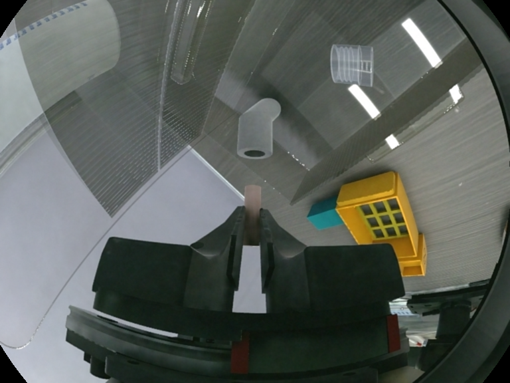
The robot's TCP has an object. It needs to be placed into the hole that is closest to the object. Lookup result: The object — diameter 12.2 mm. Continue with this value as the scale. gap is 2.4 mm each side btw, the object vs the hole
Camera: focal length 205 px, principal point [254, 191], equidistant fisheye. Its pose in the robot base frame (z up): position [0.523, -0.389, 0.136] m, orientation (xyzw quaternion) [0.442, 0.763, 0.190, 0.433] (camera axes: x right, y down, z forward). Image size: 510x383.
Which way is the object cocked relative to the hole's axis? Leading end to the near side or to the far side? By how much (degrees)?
far side, 8°

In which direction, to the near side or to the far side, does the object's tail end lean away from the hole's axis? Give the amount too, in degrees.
near side, 8°

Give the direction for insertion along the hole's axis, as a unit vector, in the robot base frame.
[-0.39, -0.52, -0.76]

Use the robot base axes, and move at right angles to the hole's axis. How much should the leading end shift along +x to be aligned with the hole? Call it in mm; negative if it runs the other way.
0.2

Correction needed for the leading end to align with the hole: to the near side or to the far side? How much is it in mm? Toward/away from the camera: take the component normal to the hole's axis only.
Unclear from this view: somewhere between 8.0 mm to the near side and 3.0 mm to the far side. A closer look or another angle would help.

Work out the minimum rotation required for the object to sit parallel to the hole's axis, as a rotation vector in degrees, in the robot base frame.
[-2, 7, -4]

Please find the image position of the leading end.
[253, 187]

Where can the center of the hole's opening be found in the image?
[254, 153]

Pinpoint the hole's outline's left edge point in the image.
[243, 153]

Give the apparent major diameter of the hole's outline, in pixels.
21 px

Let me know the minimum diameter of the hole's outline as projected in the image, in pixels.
7 px

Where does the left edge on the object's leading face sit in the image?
[245, 187]

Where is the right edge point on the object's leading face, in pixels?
[261, 187]

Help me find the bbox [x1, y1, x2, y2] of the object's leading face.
[245, 184, 261, 189]

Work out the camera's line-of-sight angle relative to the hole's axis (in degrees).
71°

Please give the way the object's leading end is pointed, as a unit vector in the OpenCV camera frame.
[0.03, -0.96, 0.28]

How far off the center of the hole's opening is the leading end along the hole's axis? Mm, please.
27.0 mm

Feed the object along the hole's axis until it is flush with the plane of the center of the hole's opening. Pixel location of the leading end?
[254, 153]
